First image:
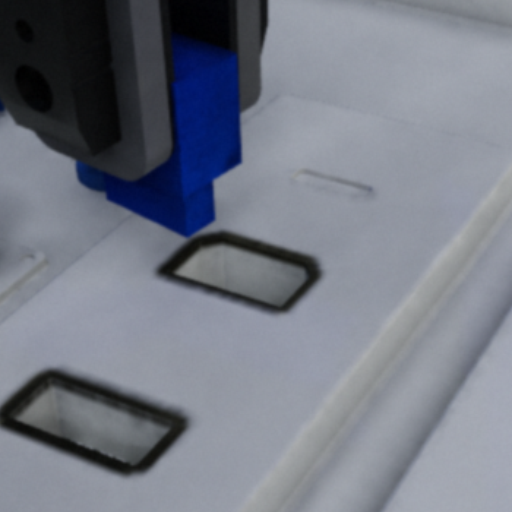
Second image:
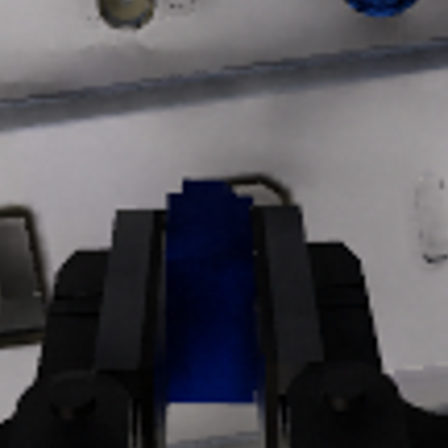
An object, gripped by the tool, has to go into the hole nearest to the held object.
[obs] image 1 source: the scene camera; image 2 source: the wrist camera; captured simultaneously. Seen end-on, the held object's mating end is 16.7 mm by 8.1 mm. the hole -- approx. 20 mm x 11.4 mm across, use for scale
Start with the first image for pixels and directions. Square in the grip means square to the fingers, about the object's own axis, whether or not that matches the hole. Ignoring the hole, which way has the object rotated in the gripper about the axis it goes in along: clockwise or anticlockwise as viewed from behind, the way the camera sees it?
clockwise

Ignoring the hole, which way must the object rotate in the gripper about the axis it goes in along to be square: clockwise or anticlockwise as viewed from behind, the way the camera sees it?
anticlockwise

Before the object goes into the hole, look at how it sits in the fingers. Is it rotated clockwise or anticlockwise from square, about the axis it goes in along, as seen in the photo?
It's rotated clockwise from square.

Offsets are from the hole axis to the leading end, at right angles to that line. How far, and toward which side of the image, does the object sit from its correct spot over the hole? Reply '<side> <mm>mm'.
left 10.9mm

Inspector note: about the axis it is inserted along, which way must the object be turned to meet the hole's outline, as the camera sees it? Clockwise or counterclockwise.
counterclockwise

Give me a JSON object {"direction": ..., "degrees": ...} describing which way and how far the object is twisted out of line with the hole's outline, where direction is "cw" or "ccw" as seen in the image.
{"direction": "cw", "degrees": 10}

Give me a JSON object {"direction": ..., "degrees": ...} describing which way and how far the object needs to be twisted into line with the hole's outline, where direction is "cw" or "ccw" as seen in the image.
{"direction": "ccw", "degrees": 10}
